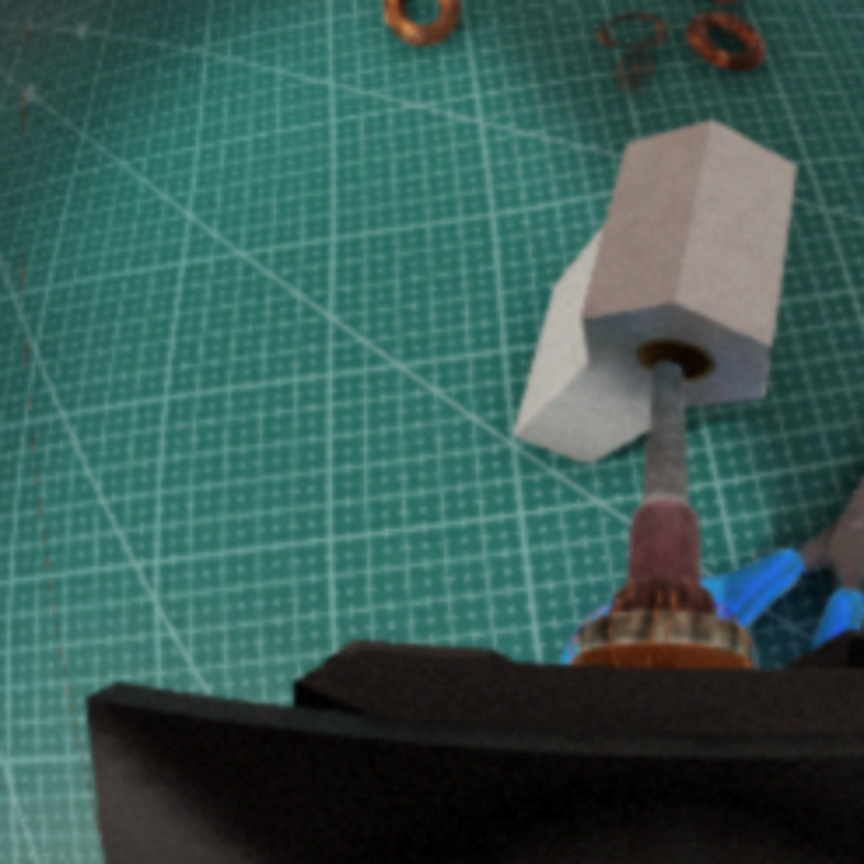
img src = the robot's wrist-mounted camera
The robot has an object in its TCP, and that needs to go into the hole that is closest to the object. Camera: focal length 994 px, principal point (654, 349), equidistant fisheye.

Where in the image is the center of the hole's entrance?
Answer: (675, 360)
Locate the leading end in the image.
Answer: (667, 367)
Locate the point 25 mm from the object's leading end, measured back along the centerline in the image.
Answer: (665, 482)
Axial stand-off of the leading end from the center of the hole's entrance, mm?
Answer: 5.1 mm
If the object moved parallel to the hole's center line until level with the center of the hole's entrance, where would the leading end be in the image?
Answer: (671, 345)
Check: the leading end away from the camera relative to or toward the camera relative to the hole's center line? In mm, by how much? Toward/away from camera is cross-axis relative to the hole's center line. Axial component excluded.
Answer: 5.6 mm toward
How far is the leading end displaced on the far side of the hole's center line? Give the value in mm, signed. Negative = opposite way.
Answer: -5.6
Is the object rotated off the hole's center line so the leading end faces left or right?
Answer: left
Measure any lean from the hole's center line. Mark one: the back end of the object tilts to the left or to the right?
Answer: right
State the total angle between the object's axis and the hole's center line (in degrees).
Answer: 9
